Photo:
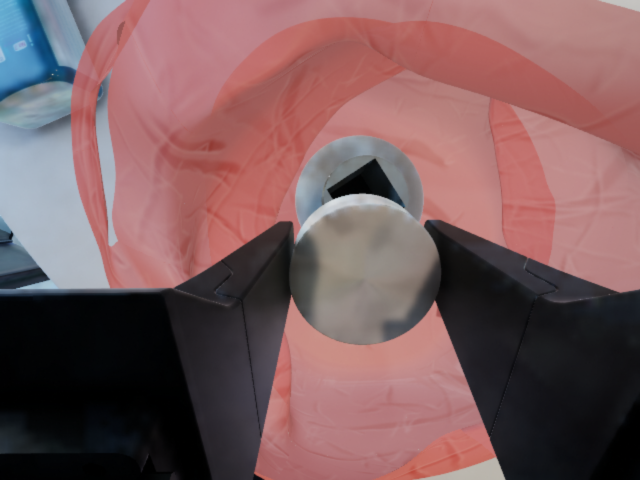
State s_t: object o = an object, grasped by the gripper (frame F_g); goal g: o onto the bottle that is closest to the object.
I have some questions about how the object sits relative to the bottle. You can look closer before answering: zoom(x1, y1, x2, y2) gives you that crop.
zoom(250, 40, 590, 380)
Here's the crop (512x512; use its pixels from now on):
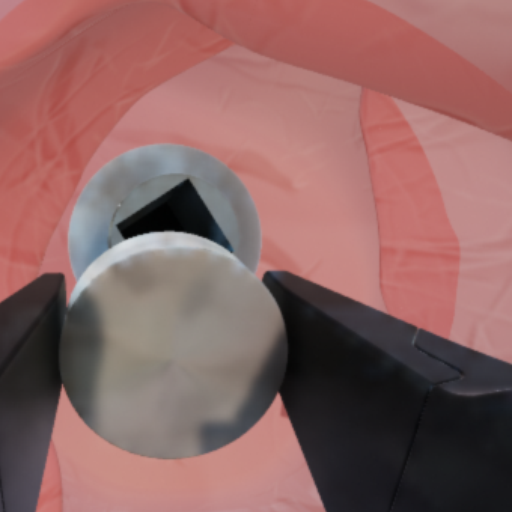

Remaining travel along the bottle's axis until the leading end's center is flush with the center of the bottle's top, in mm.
Can't tell exactly when looking along the axis: roughly 20 to 34 mm. A look from the side would help.
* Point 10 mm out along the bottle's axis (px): (179, 236)
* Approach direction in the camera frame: [0.01, -0.07, 1.00]
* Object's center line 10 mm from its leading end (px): (170, 350)

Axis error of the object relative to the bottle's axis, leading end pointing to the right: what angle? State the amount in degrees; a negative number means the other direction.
-1
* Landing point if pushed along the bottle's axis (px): (154, 317)

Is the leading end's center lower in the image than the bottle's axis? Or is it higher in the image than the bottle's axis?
Lower

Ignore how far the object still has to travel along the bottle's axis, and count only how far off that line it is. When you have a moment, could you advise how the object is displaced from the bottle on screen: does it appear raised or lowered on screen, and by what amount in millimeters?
Lowered, 19 mm
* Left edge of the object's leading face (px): (64, 331)
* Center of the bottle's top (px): (174, 238)

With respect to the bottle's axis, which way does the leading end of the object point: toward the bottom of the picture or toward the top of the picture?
Up

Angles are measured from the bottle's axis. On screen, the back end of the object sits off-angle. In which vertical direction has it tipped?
Down
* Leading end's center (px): (164, 331)
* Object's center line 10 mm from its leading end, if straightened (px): (170, 338)
